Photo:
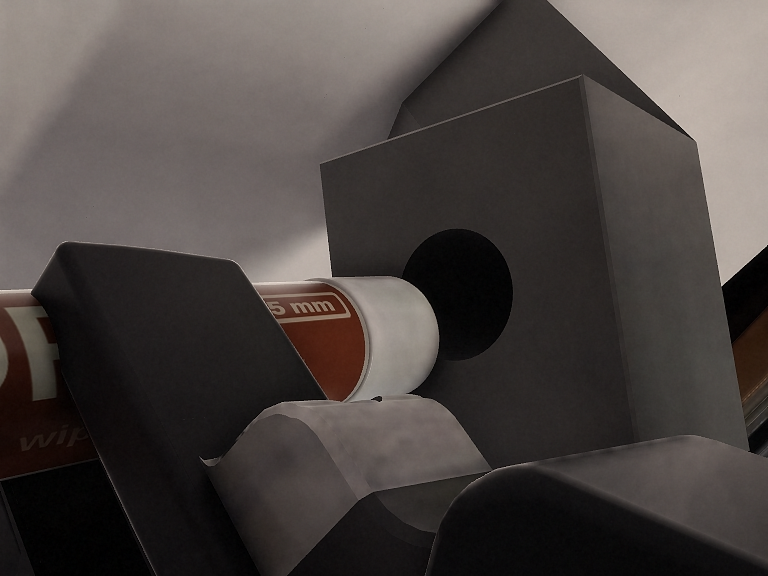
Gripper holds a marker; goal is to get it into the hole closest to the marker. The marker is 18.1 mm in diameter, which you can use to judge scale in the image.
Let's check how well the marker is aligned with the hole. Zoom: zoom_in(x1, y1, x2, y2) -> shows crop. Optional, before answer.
zoom_in(240, 206, 610, 576)
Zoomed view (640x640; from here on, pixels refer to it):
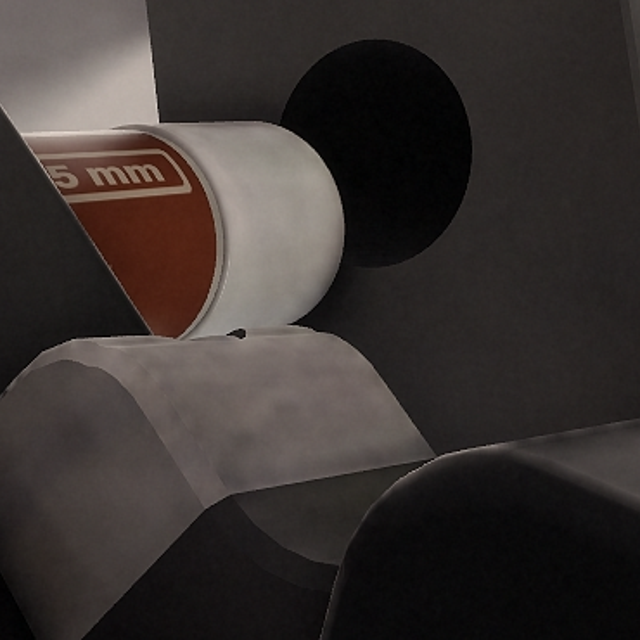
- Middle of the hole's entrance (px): [369, 153]
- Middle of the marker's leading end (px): [257, 225]
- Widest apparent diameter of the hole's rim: 229 px
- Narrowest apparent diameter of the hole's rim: 195 px
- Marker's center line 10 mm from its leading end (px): [188, 233]
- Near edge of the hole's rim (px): [472, 155]
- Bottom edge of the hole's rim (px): [365, 267]
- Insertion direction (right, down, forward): [0.58, 0.05, 0.81]
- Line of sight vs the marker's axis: 34 deg
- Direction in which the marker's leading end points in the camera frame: [0.56, -0.02, 0.82]
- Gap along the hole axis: 1.1 mm
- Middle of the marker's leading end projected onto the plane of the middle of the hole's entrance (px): [264, 225]
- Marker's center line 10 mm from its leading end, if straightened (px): [185, 225]
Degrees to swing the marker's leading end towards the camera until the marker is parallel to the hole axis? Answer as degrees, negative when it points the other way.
+1
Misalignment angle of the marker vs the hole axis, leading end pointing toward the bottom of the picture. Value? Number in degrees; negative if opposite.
-4
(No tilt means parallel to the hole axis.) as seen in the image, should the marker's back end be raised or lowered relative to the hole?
it should be raised.
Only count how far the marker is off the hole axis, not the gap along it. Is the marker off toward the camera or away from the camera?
away from the camera
